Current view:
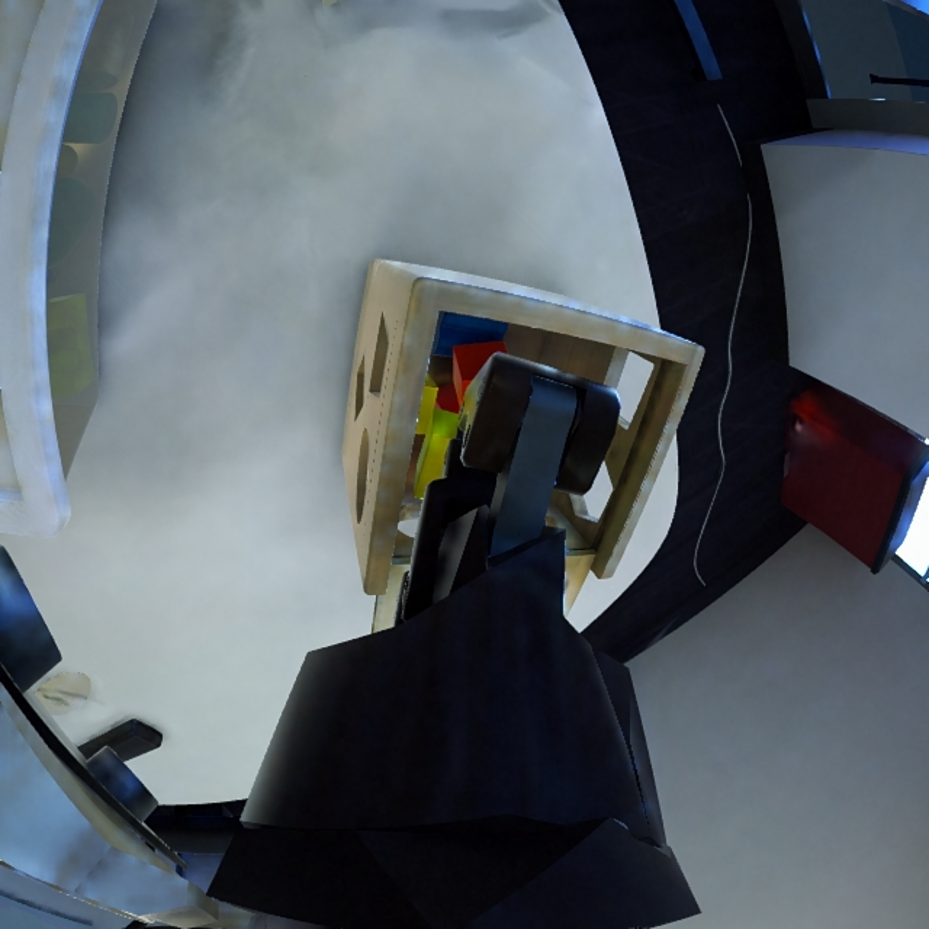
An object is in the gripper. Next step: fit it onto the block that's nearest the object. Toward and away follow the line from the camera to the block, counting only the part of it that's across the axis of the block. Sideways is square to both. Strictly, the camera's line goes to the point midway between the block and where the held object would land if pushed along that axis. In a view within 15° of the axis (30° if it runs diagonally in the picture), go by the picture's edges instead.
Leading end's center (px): (456, 444)
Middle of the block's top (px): (408, 409)
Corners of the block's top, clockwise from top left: (385, 382), (438, 387), (429, 435), (378, 432)
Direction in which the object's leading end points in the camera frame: [-0.04, -0.46, 0.89]
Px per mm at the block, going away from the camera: 1.7
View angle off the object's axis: 25°
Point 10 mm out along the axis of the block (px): (411, 416)
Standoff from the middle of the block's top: 46.8 mm
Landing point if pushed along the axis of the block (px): (432, 407)
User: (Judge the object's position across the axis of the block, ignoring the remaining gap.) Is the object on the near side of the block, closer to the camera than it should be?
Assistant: No
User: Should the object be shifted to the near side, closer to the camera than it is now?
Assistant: Yes
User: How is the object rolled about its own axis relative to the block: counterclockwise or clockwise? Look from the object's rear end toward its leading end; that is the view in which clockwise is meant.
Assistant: Clockwise
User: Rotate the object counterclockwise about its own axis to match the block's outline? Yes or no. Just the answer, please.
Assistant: Yes
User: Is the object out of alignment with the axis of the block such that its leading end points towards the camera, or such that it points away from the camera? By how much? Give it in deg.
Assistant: Away, 9°
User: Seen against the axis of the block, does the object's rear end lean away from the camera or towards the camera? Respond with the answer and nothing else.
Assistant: Towards
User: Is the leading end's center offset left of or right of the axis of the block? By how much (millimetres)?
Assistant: Right, 11.8 mm
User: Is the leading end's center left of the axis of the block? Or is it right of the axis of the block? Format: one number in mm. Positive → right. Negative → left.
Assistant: 11.8
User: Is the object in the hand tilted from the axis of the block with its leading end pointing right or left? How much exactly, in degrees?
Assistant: Right, 13°
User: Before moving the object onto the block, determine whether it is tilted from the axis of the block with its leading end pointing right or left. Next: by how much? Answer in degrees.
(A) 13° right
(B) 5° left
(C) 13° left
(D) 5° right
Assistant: A
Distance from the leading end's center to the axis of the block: 13.4 mm
